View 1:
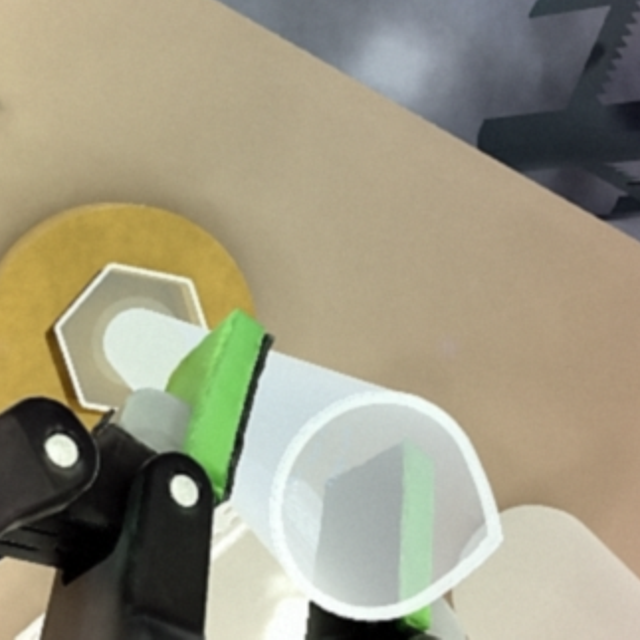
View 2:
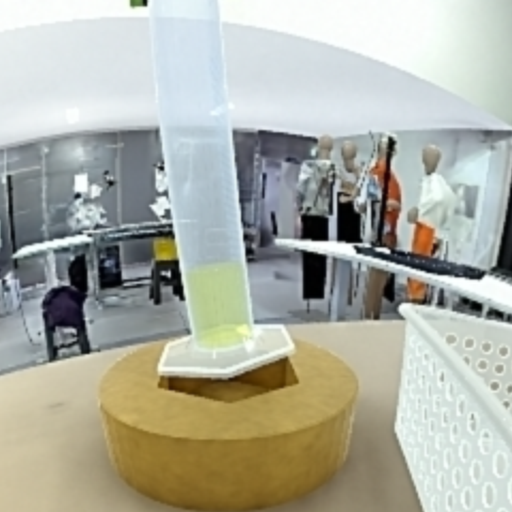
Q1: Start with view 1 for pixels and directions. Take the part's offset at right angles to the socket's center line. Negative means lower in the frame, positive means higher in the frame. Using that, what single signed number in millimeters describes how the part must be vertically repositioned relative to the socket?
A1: -5 mm
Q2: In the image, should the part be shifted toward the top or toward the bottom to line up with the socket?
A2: Toward the bottom
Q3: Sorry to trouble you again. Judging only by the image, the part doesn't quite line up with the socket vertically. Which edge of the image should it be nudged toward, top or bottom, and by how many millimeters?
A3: Bottom, 5 mm
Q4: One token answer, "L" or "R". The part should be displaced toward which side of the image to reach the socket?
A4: L
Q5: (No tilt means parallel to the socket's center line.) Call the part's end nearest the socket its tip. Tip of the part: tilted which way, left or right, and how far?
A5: 5° to the right
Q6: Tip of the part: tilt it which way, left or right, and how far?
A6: 5° to the left
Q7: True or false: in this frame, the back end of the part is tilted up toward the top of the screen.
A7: True
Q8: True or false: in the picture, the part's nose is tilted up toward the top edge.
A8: False
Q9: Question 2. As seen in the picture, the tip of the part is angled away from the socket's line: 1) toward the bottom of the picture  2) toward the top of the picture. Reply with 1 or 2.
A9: 1
